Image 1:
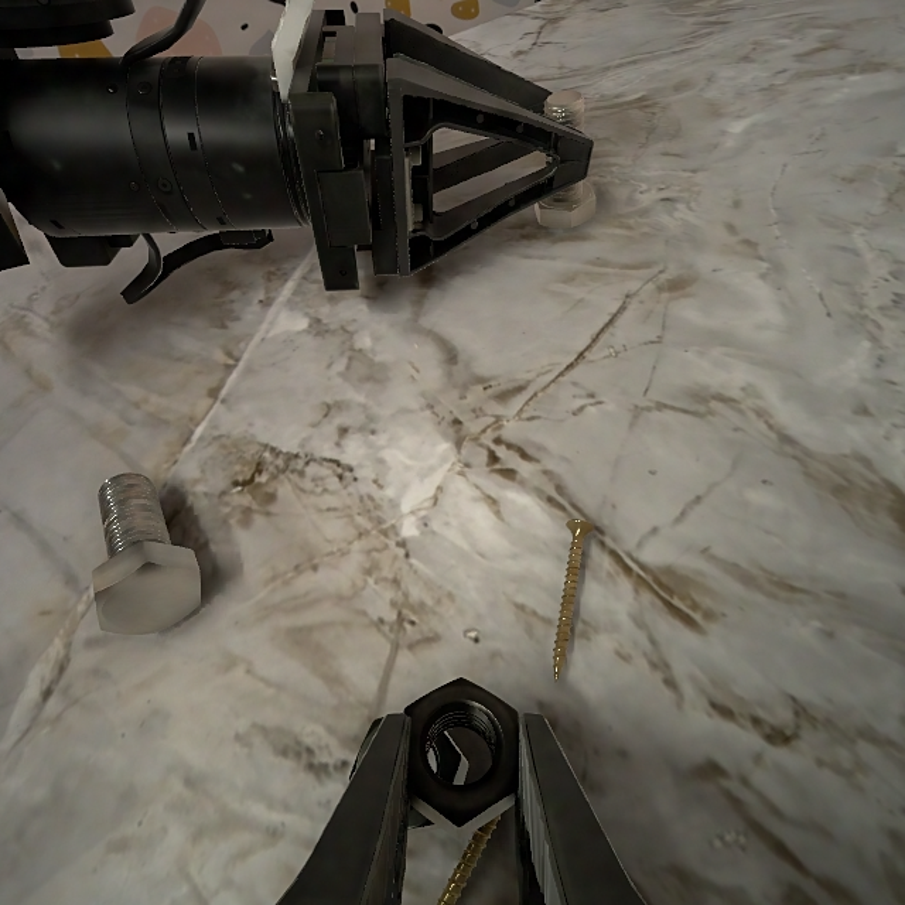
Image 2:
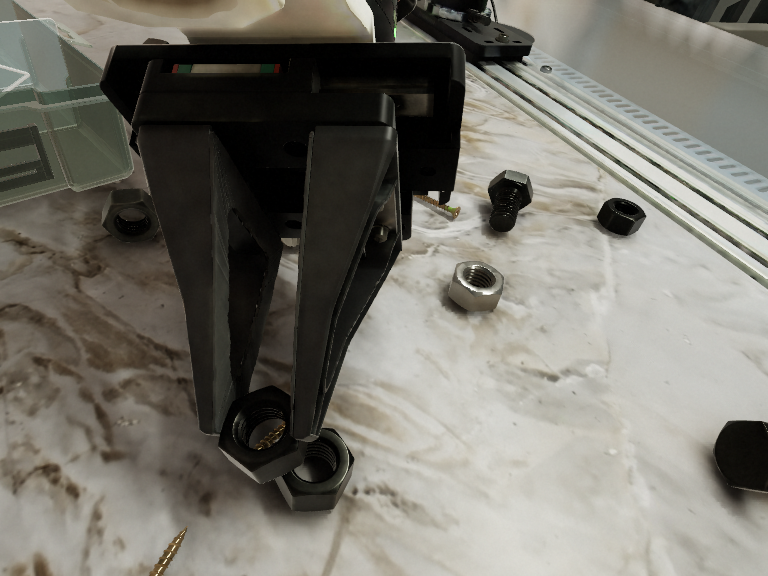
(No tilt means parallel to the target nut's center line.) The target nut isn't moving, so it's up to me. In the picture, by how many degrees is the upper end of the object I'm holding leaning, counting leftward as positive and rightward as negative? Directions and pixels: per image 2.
10°

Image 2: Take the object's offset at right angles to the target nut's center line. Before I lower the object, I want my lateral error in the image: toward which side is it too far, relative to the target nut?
The left.

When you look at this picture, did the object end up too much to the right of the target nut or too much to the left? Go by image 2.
left

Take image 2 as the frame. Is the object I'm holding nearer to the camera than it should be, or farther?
It's farther than it should be.

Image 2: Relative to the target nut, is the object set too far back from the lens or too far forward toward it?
Too far back from the lens, 2.5 mm.

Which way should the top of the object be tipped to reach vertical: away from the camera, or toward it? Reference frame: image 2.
away
